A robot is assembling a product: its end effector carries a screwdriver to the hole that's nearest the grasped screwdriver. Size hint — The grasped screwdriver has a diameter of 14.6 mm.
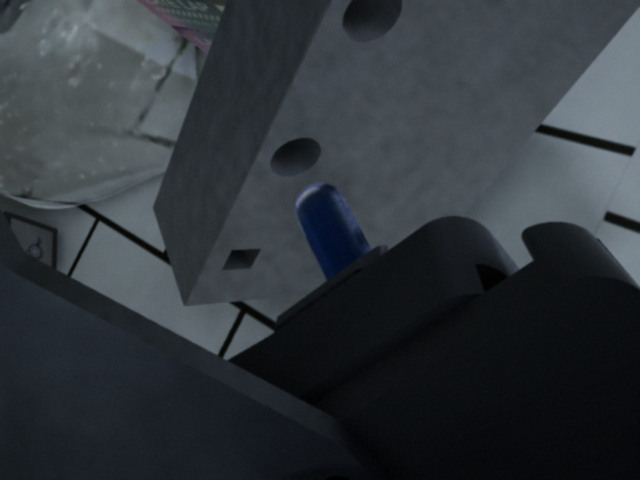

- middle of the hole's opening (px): [295, 157]
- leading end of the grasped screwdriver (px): [312, 192]
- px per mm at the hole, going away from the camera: 2.1
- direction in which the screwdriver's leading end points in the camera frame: [-0.36, -0.76, 0.53]
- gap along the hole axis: 15.7 mm
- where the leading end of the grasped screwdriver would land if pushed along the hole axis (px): [293, 153]
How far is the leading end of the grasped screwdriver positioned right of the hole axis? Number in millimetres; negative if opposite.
-0.1
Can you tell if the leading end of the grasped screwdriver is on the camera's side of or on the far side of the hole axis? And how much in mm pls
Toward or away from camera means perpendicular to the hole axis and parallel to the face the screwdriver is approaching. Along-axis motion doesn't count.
2.1 mm to the camera's side
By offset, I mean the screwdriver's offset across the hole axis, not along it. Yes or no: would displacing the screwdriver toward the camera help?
No
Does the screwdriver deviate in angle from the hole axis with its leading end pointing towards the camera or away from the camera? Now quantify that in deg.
1.1° away
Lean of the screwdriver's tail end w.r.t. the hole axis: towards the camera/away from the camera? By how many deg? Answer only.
1.1° towards
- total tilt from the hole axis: 1.1°
